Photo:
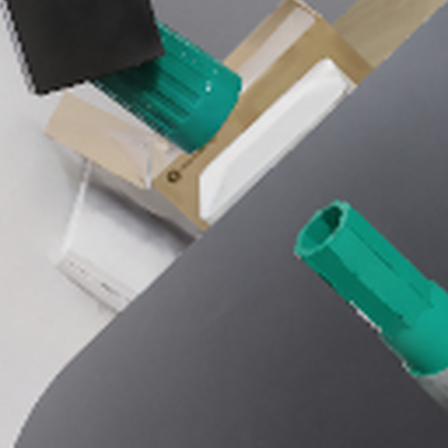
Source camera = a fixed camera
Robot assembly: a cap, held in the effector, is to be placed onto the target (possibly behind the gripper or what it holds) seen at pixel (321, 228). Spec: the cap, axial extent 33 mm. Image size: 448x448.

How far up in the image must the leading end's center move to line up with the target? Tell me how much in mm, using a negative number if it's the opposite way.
-1.6
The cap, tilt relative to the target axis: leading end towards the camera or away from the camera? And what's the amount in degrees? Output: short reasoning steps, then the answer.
If it were straight, the cap would be seen about 77° from end-on
It's seen about 74° from end-on
Its tail end leans 77 - 74 = 3° towards the camera, so its leading end points away from the camera
So: Away, 3 degrees
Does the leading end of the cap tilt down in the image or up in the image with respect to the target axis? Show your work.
Leading end at [213, 114]
10 mm back along its center line: [169, 83]
If it were straight, that would be at [174, 76]
The difference has a component of 7.9 px down in the image
At about 5.61 px/mm, that's 7.9 / 5.61 = 1.4 mm
Its tail end leans asin(1.4 / 10) = 8° that way, so its leading end points up in the image
So: Up
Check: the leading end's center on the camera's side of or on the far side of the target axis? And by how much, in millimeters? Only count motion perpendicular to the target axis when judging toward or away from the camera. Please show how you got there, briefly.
Leading end at [213, 114], target at [321, 228]
Gap along the axis ≈ 26.0 mm
Pushed straight on, it lands at [312, 208]
Its miss has a component of 19.7 px away from the camera
Scale that way ≈ 2.23 px/mm
Offset = 19.7 / 2.23 = 8.8 mm
So: Far side, 8.8 mm
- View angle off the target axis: 66 degrees
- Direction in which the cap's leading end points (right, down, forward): [0.80, 0.56, 0.22]
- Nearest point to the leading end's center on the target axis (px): [216, 129]
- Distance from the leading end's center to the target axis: 9.0 mm
